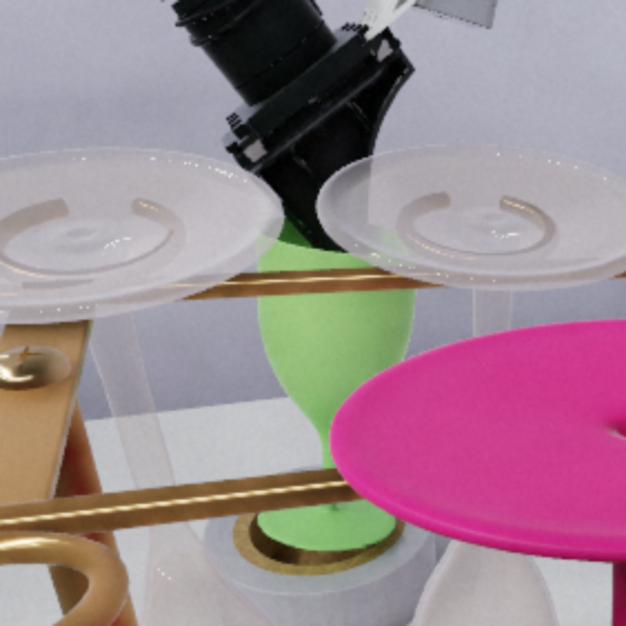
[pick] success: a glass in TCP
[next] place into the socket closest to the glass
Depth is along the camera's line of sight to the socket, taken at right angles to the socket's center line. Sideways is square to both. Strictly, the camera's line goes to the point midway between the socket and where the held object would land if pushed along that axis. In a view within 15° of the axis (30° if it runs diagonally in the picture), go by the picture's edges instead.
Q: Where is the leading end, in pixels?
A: (328, 520)
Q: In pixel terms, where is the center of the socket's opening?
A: (321, 523)
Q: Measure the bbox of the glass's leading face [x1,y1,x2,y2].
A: [257, 491, 395, 552]
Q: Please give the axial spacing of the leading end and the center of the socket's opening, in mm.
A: 9 mm
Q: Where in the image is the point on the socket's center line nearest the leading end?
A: (319, 510)
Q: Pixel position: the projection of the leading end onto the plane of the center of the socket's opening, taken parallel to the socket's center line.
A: (329, 532)
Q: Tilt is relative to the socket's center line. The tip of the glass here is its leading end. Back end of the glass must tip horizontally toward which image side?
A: Left
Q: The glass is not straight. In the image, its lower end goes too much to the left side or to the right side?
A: left
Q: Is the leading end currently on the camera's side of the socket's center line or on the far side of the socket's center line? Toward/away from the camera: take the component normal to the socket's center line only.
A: Camera's side
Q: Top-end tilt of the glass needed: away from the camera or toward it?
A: The top end needs tilting 8° toward the camera.
